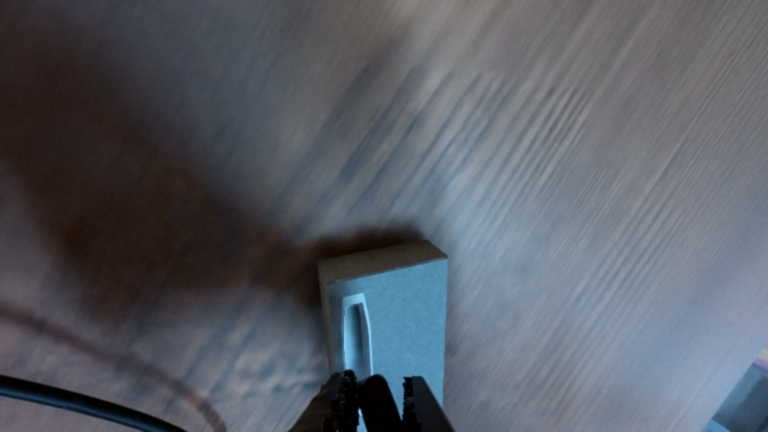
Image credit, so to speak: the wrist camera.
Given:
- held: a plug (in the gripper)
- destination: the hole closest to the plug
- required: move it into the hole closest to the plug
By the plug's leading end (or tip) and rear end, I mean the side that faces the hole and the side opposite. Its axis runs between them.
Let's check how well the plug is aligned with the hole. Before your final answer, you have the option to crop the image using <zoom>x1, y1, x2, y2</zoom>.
<zoom>220, 142, 510, 432</zoom>
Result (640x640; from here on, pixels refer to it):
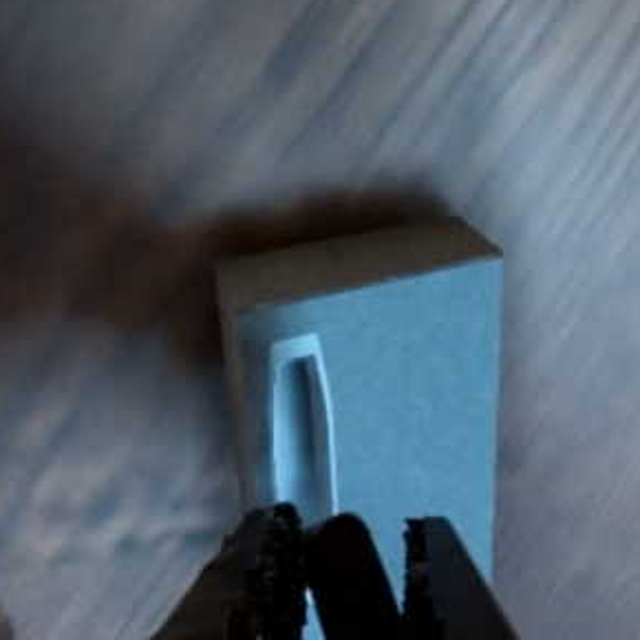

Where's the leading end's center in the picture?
(329, 542)

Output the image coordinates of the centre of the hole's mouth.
(304, 480)

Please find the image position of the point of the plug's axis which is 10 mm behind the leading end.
(359, 626)

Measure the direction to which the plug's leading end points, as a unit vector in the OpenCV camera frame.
[-0.37, -0.64, 0.67]

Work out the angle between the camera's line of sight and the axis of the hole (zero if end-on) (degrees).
44.6°

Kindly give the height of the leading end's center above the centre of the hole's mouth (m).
0.019 m

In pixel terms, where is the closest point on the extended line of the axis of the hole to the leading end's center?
(346, 579)

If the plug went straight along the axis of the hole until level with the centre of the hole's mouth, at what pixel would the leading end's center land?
(289, 446)

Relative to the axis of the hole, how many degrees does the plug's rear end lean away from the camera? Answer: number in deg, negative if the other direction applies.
+22.2

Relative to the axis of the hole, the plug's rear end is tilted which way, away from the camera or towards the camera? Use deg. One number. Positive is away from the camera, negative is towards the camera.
+22.2

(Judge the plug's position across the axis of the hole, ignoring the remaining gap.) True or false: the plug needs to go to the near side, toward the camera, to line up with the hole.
False
